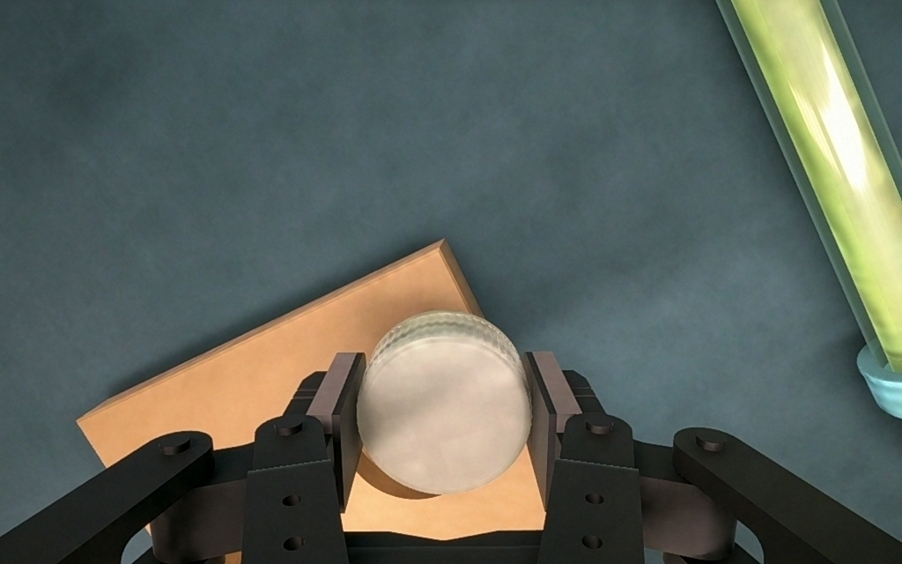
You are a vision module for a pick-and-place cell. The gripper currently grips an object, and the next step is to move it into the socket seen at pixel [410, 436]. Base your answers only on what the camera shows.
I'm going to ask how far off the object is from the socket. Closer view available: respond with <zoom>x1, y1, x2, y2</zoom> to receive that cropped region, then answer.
<zoom>180, 74, 670, 564</zoom>
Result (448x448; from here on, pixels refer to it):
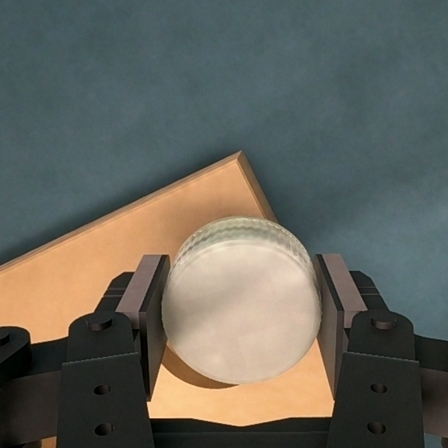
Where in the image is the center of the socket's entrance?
(211, 331)
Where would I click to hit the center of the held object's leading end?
(242, 285)
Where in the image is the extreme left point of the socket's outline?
(148, 313)
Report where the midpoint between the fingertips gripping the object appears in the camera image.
(241, 294)
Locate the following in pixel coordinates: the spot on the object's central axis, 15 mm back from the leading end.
(241, 308)
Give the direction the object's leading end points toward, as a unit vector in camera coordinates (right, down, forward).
[0.00, -0.23, 0.97]
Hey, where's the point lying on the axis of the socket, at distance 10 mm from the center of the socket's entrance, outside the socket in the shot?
(206, 346)
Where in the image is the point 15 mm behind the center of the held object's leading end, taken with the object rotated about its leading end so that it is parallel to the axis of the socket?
(236, 308)
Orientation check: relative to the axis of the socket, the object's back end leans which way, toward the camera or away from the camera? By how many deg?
Toward, 1°
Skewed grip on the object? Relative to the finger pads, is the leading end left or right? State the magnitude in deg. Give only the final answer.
Right, 1°
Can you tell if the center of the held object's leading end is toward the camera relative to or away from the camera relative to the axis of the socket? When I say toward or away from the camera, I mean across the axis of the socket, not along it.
Toward
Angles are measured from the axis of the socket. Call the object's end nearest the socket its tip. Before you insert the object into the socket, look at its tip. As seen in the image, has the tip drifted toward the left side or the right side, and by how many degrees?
The left side, 4 degrees
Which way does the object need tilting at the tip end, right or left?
Right
